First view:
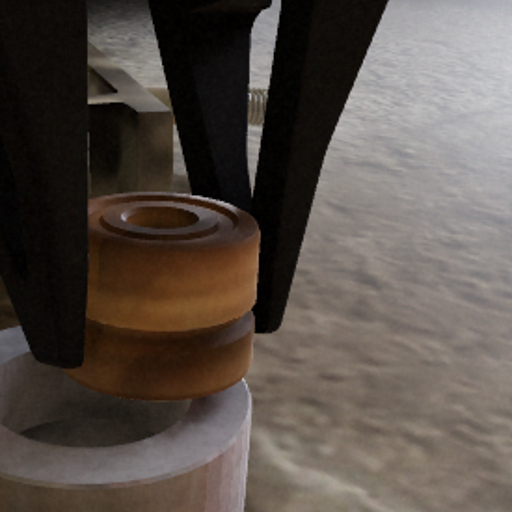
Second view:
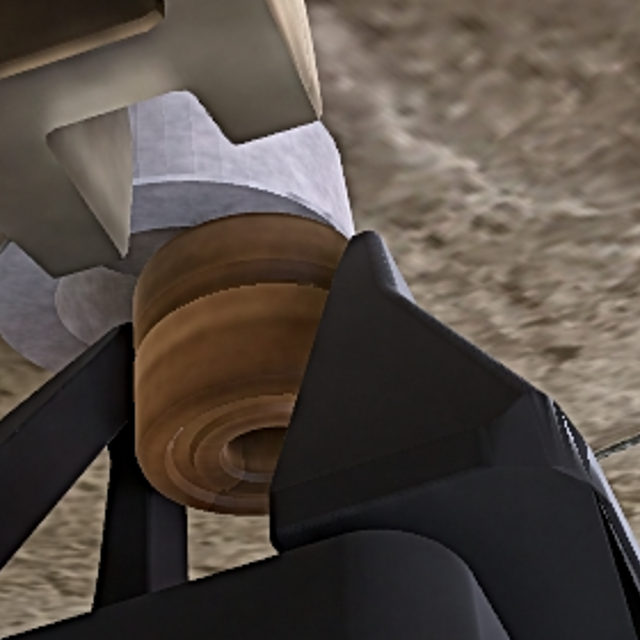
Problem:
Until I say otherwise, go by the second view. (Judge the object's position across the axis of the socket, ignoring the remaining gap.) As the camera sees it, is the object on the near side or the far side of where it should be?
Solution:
the near side
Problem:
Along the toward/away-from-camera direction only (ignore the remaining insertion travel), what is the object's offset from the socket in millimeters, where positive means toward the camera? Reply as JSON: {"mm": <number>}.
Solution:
{"mm": 5.3}
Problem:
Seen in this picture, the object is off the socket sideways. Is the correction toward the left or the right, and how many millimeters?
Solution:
Toward the left, 11.1 mm
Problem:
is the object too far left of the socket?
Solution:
no
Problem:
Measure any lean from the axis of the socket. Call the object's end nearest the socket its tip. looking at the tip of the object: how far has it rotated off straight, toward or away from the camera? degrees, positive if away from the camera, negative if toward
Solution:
+5°
